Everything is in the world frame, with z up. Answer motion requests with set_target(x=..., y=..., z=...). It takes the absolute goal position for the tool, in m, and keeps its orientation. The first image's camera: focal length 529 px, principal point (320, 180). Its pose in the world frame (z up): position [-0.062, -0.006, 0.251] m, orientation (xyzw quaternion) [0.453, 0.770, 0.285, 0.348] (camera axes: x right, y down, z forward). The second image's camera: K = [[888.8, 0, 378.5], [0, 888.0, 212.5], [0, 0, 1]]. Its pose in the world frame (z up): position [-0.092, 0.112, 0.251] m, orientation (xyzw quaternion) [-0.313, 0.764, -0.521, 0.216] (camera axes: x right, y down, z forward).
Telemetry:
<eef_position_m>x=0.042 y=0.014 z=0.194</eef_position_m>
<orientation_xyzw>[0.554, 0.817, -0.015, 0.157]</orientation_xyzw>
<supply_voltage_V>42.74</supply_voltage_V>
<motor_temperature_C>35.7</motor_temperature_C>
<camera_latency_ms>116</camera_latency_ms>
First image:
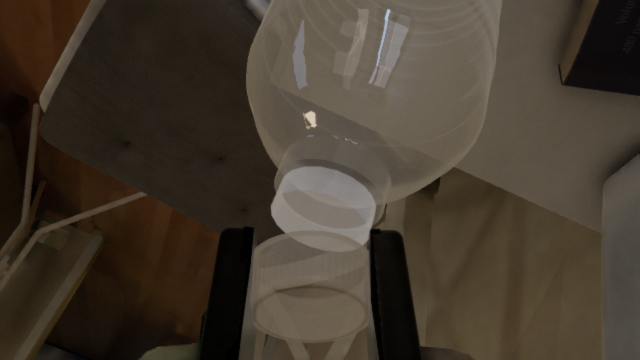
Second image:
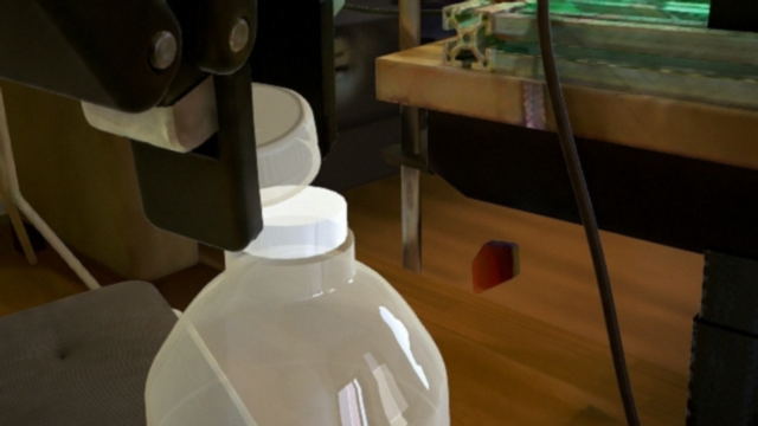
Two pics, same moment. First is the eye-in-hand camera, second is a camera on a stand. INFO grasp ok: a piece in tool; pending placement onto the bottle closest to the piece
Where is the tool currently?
x=0.042 y=0.014 z=0.194
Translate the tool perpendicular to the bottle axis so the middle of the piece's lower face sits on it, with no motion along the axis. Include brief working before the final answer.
Now at x=0.042 y=0.014 z=0.194
Move by x=-0.008 y=-0.003 z=0.000
x: 0.042 - 0.008 = 0.034
y: 0.014 - 0.003 = 0.011
z: 0.194 + 0.000 = 0.194
=> set_target(x=0.034, y=0.011, z=0.194)
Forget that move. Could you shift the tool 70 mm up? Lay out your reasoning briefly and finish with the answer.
Now at x=0.042 y=0.014 z=0.194
Move by x=0.000 y=0.000 z=0.070
x: 0.042 + 0.000 = 0.042
y: 0.014 + 0.000 = 0.014
z: 0.194 + 0.070 = 0.264
=> set_target(x=0.042, y=0.014, z=0.264)
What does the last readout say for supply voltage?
42.74 V
